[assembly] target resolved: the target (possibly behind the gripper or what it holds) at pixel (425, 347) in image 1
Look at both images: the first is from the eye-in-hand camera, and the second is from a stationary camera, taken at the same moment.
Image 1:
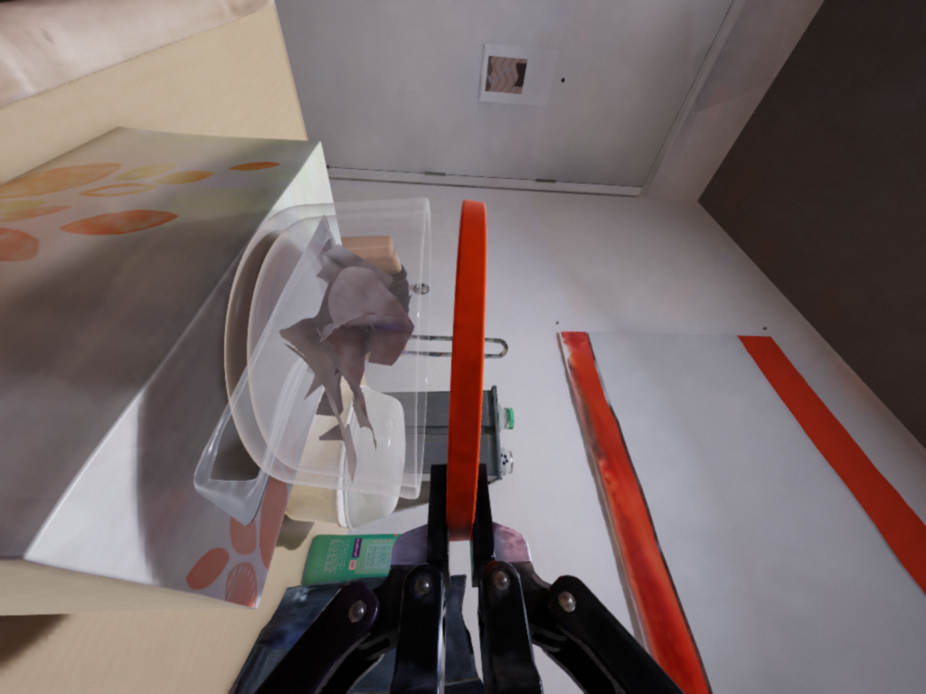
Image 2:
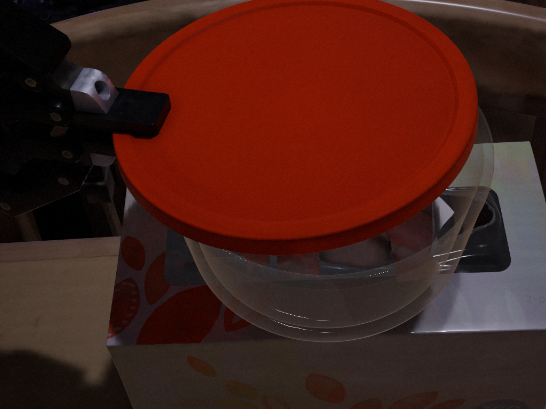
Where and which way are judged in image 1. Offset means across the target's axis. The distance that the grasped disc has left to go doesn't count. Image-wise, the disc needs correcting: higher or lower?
Higher
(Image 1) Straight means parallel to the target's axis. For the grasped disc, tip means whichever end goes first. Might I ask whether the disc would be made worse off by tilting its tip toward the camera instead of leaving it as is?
No
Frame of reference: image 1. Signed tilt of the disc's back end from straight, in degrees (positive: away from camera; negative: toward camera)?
-5°
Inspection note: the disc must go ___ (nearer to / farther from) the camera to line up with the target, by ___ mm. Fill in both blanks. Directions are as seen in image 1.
Farther from, 11 mm
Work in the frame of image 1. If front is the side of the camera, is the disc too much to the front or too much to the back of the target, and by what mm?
Too much to the front, 11 mm.
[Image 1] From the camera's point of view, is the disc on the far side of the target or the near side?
The near side
